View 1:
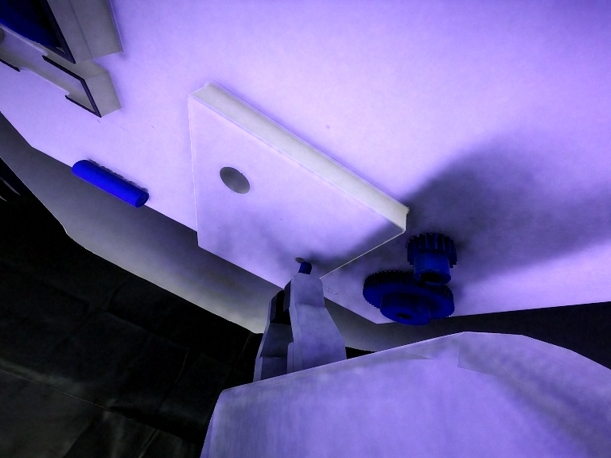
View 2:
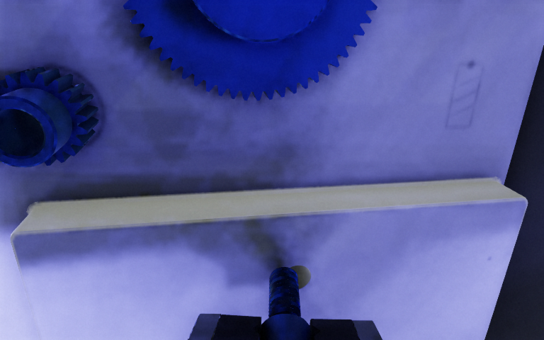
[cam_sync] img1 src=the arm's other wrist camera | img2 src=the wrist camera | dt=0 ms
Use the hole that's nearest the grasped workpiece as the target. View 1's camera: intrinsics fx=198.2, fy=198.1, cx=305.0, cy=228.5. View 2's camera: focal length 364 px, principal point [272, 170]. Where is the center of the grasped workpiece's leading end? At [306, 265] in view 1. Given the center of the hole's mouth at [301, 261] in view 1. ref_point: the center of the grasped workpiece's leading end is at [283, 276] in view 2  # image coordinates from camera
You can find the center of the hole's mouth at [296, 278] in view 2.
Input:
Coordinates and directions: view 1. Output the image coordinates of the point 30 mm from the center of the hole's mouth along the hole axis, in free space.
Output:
[285, 299]
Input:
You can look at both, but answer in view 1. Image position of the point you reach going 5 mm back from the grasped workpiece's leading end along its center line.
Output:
[304, 271]
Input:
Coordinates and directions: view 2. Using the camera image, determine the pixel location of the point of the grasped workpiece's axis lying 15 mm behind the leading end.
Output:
[284, 316]
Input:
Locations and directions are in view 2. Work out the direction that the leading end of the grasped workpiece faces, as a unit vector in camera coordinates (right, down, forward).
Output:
[0.02, -0.40, 0.91]
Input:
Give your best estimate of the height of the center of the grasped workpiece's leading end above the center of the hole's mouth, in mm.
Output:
3.6
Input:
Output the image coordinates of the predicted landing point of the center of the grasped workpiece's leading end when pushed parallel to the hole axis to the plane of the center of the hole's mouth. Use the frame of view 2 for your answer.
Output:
[281, 269]
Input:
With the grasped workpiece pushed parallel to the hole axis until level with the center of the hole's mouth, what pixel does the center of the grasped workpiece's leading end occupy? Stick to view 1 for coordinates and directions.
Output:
[308, 261]
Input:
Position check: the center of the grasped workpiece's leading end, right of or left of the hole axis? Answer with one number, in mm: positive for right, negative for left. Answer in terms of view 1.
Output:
5.0
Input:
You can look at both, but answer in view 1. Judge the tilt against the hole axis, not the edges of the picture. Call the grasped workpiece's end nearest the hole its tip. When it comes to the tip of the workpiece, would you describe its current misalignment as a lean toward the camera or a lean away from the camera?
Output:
Away
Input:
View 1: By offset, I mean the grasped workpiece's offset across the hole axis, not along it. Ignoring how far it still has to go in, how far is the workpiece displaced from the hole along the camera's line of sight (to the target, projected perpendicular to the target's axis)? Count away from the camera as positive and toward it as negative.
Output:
-3.7 mm
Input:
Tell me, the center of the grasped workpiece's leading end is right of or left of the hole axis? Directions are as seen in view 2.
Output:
Left
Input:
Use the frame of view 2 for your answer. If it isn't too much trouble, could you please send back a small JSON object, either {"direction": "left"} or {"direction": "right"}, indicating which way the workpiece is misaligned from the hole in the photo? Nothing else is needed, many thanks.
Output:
{"direction": "left"}
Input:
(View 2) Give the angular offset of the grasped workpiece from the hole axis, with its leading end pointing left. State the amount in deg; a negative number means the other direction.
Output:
-10.6
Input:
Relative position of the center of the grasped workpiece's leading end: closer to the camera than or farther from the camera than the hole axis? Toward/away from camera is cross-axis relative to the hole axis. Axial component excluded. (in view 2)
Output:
Closer
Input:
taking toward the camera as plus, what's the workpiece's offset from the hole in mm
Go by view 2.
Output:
+5.1 mm
